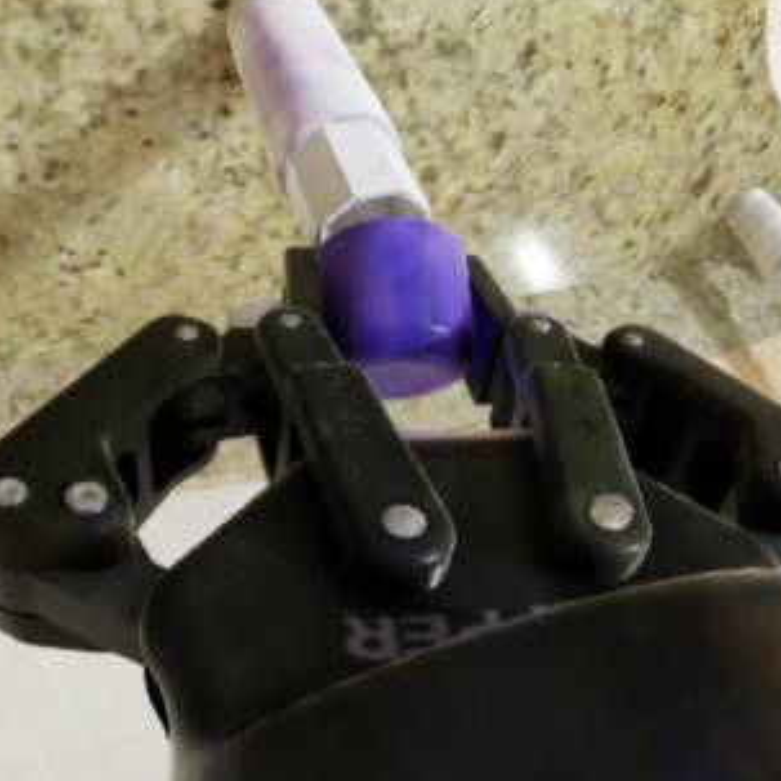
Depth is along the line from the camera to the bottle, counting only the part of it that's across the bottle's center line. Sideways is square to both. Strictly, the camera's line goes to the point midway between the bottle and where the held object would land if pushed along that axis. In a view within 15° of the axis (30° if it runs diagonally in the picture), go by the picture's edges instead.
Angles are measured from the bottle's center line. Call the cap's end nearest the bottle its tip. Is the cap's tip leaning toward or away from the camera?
It's leaning toward the camera.
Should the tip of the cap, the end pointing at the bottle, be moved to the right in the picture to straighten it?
No
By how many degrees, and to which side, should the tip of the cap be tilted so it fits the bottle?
17° to the left
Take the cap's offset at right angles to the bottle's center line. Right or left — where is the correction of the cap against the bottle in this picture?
Left
